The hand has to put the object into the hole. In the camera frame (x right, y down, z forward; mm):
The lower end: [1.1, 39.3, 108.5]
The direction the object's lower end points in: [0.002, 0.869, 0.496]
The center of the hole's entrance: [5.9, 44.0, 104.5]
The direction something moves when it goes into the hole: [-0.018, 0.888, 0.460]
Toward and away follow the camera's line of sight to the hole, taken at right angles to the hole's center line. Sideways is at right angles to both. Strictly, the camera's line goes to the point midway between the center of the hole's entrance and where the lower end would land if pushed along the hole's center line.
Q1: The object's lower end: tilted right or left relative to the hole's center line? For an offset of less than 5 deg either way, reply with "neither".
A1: neither
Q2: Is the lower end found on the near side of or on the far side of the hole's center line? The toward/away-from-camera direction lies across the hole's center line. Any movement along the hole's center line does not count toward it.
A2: Far side
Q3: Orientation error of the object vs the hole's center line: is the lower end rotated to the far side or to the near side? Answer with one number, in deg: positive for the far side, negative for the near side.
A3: 2.4
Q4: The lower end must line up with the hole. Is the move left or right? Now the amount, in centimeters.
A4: Right, 0.53 cm
